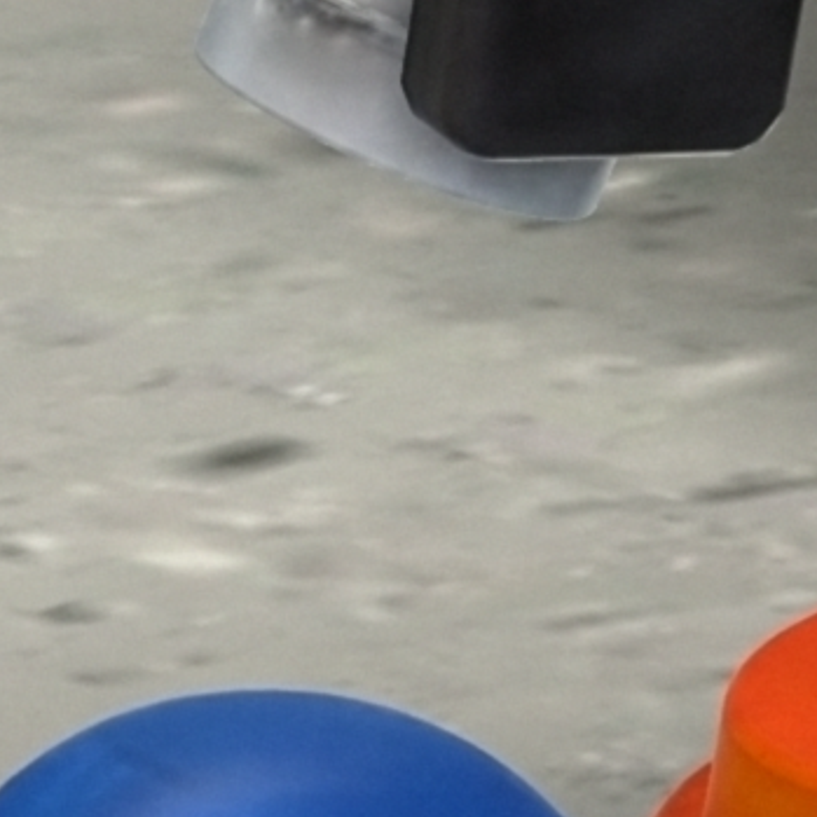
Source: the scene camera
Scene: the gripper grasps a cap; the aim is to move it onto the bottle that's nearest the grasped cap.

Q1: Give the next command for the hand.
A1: Tilt the cap's back end 19° to the left and 6° nearer to the camera, pivoting on its bottom. Move the cap 6.9 mm to the left. Then slide it straight on.

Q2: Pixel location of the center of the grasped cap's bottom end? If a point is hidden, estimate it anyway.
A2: (392, 131)

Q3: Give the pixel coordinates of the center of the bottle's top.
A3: (245, 723)

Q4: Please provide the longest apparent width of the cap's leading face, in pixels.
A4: 434

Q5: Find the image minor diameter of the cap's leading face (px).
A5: 80

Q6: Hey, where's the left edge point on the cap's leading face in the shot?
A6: (190, 50)

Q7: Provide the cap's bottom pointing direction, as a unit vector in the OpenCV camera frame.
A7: [-0.38, 0.89, 0.24]

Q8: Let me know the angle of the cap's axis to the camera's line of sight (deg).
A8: 79

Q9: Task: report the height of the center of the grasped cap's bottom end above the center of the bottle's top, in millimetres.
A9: 37.6

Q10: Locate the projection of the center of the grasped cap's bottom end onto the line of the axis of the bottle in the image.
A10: (273, 127)

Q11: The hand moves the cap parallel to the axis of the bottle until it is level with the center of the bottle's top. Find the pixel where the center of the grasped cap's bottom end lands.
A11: (360, 726)
